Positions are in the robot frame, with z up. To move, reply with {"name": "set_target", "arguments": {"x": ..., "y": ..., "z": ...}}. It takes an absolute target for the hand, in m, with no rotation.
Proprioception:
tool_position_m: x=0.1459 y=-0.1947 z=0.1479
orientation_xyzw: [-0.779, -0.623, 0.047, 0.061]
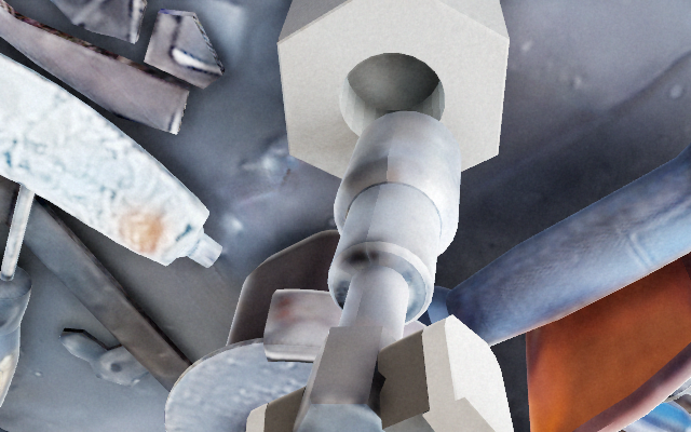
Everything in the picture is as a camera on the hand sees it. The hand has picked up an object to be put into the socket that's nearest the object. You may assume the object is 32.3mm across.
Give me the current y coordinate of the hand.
-0.1947 m
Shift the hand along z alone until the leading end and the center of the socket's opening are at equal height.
{"name": "set_target", "arguments": {"x": 0.1459, "y": -0.1947, "z": 0.1301}}
